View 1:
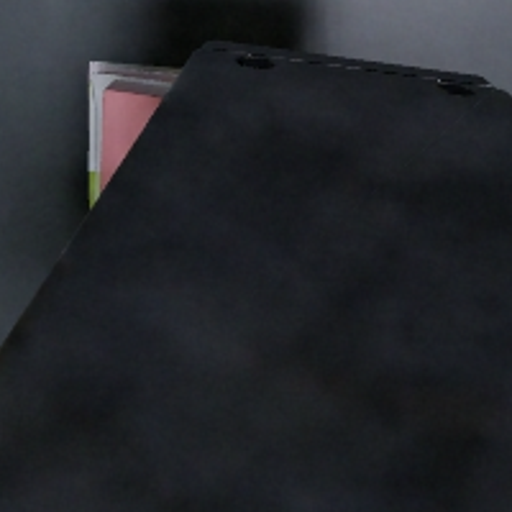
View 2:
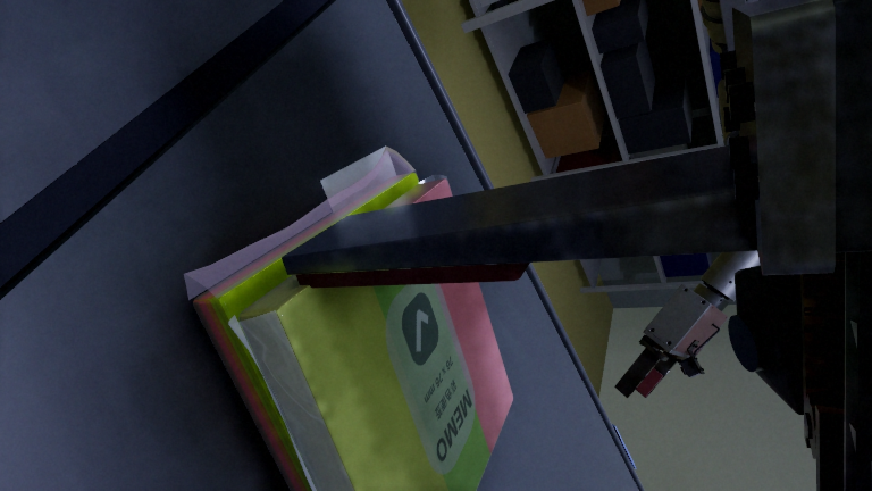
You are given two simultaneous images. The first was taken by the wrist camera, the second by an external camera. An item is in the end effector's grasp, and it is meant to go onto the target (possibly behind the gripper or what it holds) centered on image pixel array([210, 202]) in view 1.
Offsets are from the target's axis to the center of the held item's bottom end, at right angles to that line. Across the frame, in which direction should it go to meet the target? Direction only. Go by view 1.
left
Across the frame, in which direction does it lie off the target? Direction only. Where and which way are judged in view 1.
right
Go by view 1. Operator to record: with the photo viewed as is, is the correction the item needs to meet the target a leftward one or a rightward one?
Leftward
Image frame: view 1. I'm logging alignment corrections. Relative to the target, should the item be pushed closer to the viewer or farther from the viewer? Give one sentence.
It should be pushed farther from the viewer.
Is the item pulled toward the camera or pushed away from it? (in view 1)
pulled
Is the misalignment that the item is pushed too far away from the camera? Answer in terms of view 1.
No
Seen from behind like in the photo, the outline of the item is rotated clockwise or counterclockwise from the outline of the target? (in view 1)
clockwise
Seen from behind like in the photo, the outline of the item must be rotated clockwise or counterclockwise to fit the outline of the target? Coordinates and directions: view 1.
counterclockwise
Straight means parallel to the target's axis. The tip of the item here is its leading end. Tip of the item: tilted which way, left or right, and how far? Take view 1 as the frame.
6.0° to the right
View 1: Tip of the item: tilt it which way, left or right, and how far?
6.0° to the left
